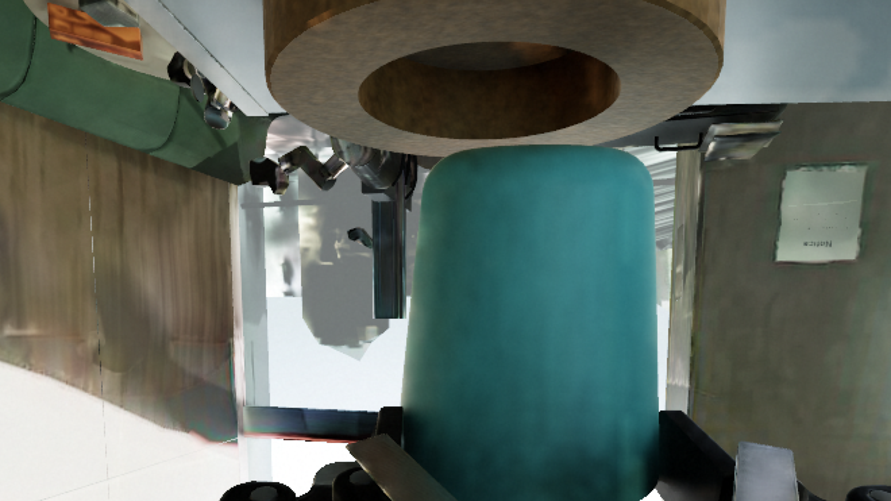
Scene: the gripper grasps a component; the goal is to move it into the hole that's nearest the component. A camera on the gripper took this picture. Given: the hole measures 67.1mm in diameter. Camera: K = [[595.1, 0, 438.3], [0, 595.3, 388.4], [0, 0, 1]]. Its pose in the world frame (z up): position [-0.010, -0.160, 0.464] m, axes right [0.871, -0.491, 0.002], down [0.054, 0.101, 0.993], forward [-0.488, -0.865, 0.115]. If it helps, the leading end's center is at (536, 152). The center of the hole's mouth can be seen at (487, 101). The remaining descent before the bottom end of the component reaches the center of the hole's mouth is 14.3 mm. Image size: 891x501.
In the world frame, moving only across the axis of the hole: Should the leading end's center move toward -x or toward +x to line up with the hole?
-x
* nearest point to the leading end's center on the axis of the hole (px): (486, 157)
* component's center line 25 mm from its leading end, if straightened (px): (535, 252)
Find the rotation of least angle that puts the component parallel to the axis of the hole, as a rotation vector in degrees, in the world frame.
[-9, 5, 0]
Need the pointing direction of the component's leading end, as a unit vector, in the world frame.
[0.09, 0.15, -0.99]
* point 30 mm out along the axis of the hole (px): (486, 218)
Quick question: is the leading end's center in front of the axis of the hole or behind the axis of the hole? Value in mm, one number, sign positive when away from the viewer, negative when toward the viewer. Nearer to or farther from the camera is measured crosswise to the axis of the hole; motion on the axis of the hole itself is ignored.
-4
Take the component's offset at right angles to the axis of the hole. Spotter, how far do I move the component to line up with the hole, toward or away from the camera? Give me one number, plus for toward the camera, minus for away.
-4 mm
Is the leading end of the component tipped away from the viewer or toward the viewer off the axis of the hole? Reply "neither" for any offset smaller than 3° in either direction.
toward
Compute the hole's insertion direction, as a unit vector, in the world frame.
[0.00, 0.00, -1.00]
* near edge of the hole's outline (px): (481, 41)
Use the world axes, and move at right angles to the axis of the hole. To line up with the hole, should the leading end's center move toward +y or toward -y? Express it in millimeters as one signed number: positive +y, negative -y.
2
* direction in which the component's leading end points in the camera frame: [0.00, -0.96, -0.28]
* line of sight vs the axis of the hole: 71°
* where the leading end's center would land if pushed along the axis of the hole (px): (537, 93)
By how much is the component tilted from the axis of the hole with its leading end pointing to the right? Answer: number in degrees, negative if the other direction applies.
1
